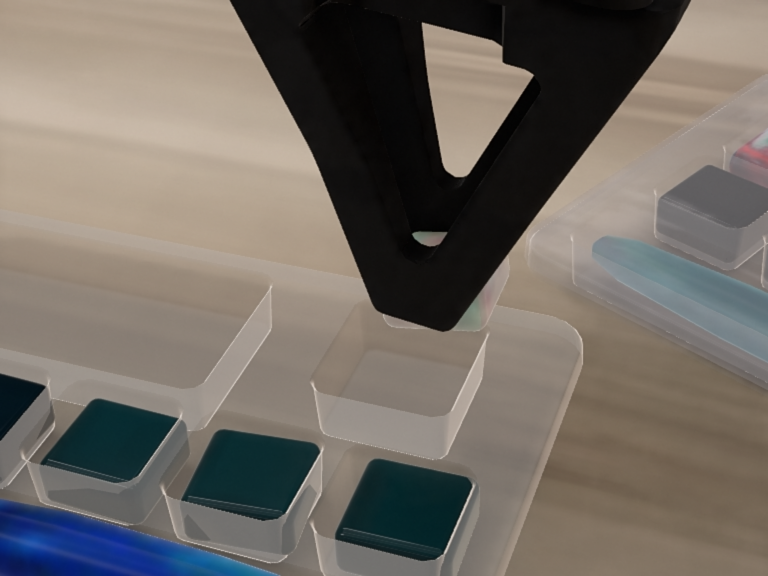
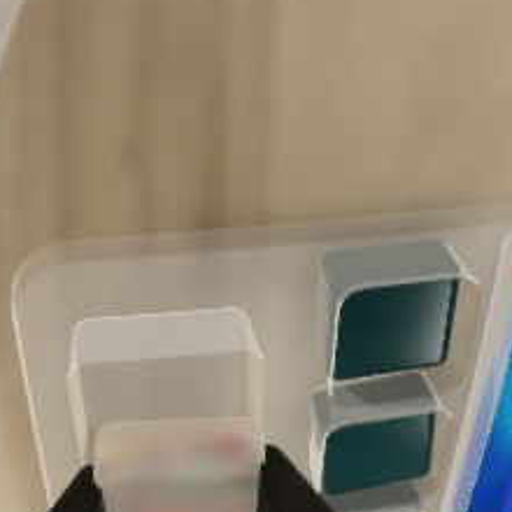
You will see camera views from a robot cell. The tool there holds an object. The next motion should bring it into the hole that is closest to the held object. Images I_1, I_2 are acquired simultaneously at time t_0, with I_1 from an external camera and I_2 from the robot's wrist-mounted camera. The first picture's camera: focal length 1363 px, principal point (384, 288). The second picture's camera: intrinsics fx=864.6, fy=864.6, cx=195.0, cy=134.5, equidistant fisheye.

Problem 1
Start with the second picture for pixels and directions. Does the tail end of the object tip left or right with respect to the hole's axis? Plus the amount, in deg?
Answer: 5 degrees left
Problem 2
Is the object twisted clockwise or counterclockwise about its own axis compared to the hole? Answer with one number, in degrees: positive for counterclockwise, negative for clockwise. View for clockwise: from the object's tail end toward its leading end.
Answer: 3
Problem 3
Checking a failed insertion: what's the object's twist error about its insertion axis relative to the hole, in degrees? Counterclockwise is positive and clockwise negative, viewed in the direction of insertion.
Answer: 3°
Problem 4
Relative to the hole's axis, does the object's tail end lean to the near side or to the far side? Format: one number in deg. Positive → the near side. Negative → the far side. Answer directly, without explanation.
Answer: -8
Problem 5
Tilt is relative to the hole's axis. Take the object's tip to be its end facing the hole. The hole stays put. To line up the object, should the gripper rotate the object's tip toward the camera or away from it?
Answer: Rotate the tip 8° away from the camera.
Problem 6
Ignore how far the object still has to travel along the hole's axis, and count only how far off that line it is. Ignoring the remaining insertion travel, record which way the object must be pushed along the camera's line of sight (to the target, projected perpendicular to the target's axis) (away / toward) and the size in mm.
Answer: Away, 10 mm
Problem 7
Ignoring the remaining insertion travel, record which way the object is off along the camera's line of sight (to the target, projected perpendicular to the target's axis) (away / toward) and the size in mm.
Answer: Toward, 10 mm
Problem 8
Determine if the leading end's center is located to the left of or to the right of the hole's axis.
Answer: right
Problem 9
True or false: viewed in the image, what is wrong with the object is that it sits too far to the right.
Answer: True
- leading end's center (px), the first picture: (449, 304)
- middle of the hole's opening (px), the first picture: (401, 354)
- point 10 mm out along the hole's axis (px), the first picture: (400, 312)
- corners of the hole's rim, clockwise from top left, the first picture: (362, 296), (493, 322), (446, 419), (305, 388)
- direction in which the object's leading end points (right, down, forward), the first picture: [0.14, 0.86, 0.49]
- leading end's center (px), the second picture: (182, 453)
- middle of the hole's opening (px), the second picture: (169, 424)
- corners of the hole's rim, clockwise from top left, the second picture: (64, 366), (267, 350), (261, 472), (82, 487)
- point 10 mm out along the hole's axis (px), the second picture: (175, 473)
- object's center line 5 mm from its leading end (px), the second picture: (182, 484)
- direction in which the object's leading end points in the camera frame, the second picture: [-0.03, -0.58, 0.81]
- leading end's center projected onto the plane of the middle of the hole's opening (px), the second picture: (172, 379)
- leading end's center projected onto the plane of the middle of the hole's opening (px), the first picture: (449, 366)
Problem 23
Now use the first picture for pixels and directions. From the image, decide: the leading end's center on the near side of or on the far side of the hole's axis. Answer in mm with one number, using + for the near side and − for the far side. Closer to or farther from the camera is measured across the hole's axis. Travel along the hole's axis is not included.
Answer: 4
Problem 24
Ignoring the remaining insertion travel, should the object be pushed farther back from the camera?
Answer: Yes.
